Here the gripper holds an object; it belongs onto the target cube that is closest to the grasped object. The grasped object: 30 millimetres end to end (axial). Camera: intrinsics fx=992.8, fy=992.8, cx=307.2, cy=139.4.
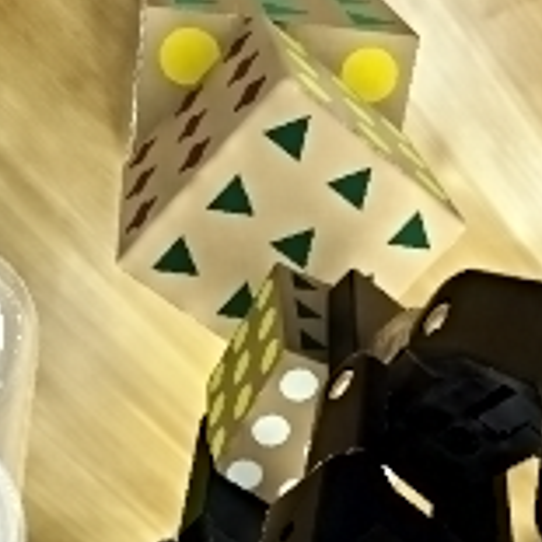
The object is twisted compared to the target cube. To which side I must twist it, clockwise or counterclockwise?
Clockwise
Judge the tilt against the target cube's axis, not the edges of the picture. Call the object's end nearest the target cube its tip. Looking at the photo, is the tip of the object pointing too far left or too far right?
It's pointing too far right.
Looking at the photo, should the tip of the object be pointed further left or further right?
It should be pointed further left.
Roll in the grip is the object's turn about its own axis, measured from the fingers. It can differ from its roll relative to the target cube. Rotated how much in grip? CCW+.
+14°
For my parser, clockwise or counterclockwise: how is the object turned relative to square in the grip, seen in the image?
counterclockwise
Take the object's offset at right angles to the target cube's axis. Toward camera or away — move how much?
10.7 mm toward the camera.
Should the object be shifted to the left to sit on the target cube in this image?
No
